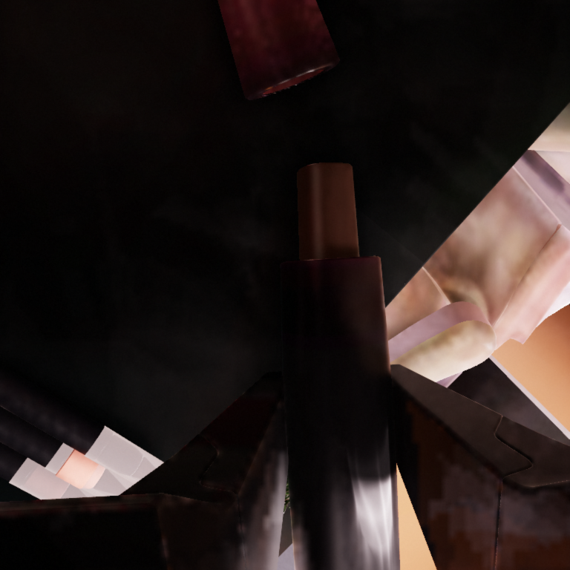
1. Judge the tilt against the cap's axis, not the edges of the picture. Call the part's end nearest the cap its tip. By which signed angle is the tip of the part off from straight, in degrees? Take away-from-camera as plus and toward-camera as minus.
+17°
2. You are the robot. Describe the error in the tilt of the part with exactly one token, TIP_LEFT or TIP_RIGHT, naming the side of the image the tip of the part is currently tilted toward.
TIP_RIGHT
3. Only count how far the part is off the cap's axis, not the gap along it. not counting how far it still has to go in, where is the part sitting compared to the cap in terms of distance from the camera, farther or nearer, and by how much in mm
farther, 3 mm
